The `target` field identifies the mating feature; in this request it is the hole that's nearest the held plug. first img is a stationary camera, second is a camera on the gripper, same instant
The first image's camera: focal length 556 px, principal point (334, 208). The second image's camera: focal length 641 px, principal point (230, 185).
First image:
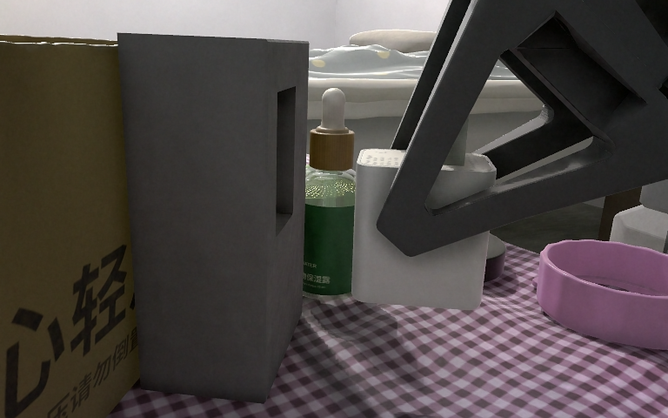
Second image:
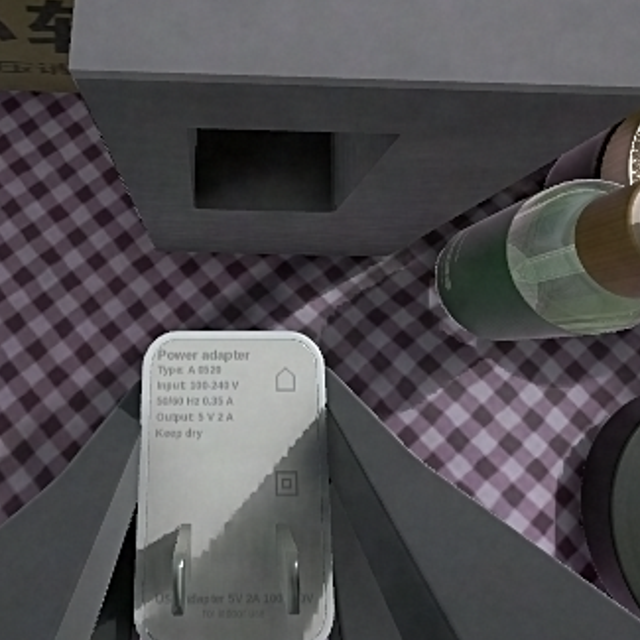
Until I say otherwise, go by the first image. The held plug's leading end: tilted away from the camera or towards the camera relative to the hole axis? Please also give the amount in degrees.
0.8° towards
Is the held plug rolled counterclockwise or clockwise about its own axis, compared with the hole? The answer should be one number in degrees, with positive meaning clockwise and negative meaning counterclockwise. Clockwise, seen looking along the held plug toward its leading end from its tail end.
-1.2
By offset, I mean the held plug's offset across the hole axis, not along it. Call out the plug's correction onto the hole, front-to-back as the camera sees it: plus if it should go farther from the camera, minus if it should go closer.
+1.4 mm
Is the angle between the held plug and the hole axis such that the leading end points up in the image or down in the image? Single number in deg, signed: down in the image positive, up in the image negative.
1.0
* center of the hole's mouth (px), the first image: (286, 159)
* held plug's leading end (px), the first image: (355, 222)
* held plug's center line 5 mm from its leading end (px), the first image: (371, 223)
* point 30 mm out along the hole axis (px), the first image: (378, 165)
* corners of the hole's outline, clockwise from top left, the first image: (277, 92), (295, 86), (293, 213), (275, 238)
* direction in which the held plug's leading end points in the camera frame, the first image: [-0.99, -0.06, 0.10]
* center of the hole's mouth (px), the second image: (276, 179)
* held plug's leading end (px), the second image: (231, 338)
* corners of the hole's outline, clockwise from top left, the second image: (186, 127), (401, 133), (334, 212), (193, 209)
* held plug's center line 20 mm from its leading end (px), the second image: (231, 460)
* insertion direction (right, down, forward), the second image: [0.02, -0.96, 0.26]
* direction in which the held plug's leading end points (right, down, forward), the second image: [0.00, -0.96, 0.28]
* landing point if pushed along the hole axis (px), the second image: (233, 204)
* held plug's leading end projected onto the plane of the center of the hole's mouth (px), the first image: (281, 217)
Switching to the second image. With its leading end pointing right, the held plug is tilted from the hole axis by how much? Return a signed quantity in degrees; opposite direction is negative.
-1.1
